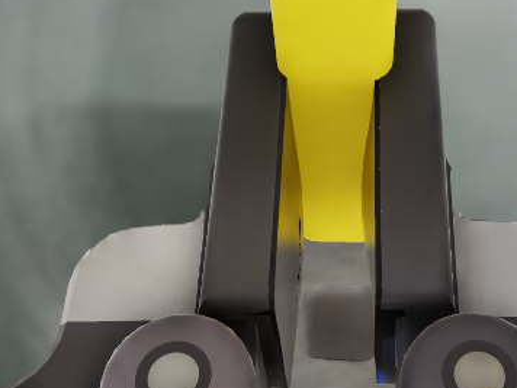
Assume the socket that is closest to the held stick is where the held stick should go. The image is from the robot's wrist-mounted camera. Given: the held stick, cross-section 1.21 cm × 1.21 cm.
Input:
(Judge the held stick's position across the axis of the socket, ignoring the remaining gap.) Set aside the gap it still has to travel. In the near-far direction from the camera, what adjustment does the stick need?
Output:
Move it nearer the camera.
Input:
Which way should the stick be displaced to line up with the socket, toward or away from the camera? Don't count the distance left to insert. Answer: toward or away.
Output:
toward
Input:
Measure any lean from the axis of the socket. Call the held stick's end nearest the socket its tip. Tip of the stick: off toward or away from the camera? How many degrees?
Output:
Away, 4°
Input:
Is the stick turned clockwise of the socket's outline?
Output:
No.
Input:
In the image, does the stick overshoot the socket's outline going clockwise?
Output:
No.
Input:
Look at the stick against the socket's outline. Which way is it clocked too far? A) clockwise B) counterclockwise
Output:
B
